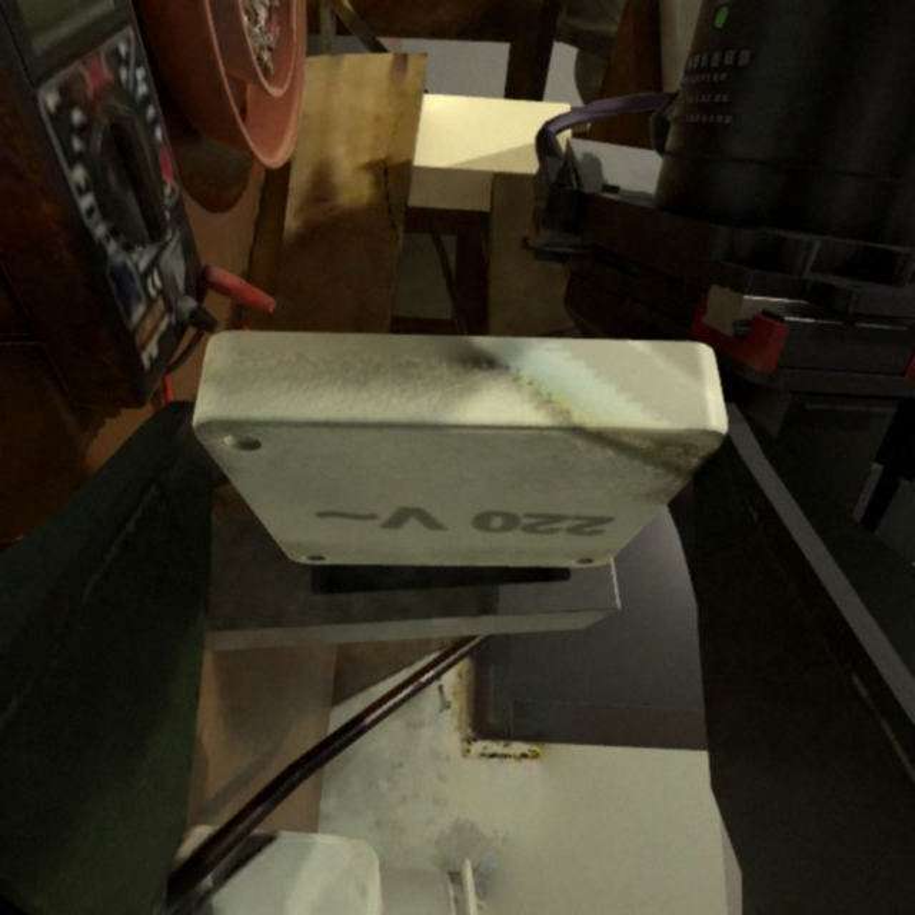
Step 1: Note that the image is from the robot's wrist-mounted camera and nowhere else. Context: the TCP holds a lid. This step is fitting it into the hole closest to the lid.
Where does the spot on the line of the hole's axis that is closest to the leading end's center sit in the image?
(442,525)
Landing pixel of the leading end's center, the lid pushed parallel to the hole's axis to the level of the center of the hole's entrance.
(447,569)
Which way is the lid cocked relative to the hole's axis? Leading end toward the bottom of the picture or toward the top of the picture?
down
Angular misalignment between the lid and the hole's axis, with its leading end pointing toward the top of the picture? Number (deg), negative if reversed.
-3
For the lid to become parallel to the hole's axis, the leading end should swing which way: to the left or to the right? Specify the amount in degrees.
0 deg
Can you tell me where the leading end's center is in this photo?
(450,538)
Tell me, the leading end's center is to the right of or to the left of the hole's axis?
right
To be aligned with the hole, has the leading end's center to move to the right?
no
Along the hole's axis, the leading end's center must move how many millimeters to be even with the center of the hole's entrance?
Hard to tell from nearly end-on: about 30 to 52 mm. A look from the side would help.
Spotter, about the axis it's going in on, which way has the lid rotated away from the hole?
Clockwise
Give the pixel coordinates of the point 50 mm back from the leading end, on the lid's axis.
(458,460)
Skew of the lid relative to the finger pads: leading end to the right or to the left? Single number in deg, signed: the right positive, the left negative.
-1
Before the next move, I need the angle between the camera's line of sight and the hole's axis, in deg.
12 deg
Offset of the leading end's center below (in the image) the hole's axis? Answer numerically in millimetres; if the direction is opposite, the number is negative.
3.3
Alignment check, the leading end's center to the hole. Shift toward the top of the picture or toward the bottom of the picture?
up
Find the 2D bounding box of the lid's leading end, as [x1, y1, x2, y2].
[298, 508, 599, 568]
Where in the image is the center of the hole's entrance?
(441,559)
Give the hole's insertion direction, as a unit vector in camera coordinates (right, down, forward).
[-0.04, 0.36, 0.93]
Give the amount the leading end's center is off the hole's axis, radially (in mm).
3.8 mm
